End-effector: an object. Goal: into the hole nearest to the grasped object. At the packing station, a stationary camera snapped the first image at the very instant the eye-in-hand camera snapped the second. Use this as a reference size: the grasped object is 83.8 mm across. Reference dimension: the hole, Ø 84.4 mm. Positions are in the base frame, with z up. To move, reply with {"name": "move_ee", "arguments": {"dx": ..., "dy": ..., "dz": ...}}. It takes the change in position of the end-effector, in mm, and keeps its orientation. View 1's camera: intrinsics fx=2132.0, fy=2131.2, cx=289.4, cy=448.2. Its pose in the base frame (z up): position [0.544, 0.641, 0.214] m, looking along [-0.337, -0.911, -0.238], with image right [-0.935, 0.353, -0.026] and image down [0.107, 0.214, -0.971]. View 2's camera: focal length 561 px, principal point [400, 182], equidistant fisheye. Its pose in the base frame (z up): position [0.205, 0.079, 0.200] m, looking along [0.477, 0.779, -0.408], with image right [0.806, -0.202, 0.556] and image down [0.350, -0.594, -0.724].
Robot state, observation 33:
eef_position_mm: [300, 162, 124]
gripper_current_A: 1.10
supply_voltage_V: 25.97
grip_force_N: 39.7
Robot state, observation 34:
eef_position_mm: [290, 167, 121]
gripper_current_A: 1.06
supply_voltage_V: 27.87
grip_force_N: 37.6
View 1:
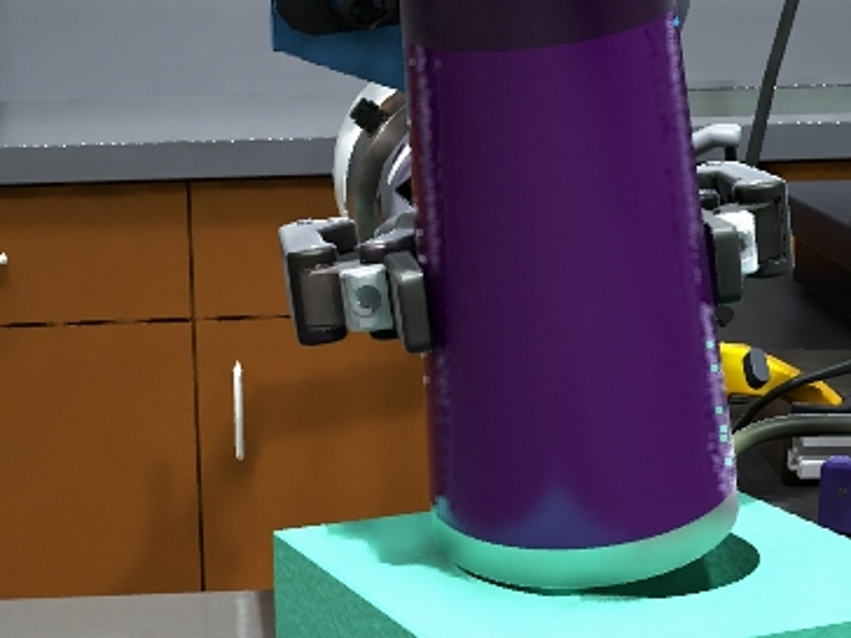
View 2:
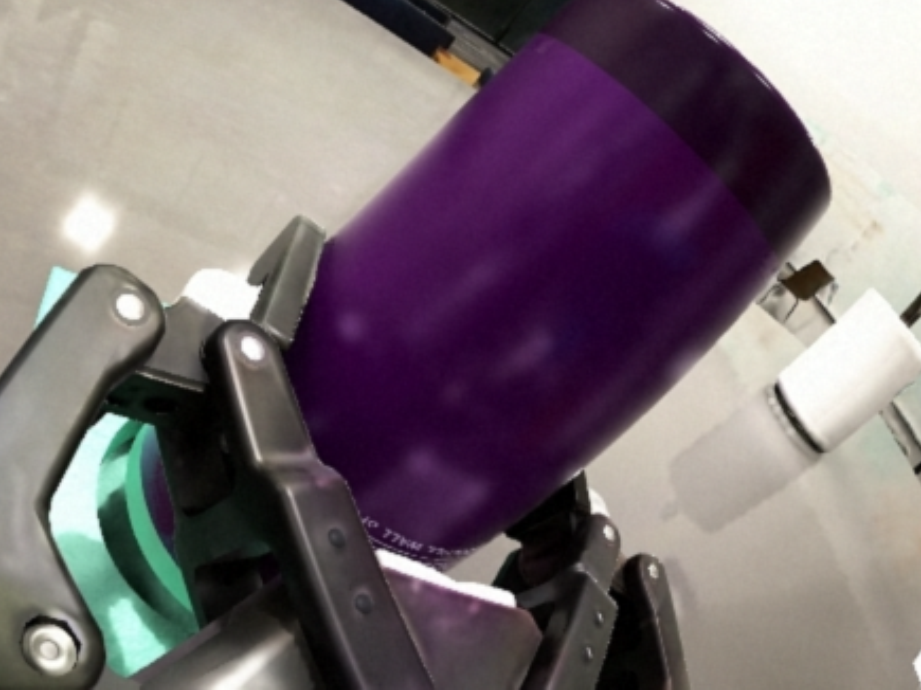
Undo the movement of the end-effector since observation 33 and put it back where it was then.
{"name": "move_ee", "arguments": {"dx": 10, "dy": -5, "dz": 3}}
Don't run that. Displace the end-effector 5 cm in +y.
{"name": "move_ee", "arguments": {"dx": 0, "dy": 50, "dz": 0}}
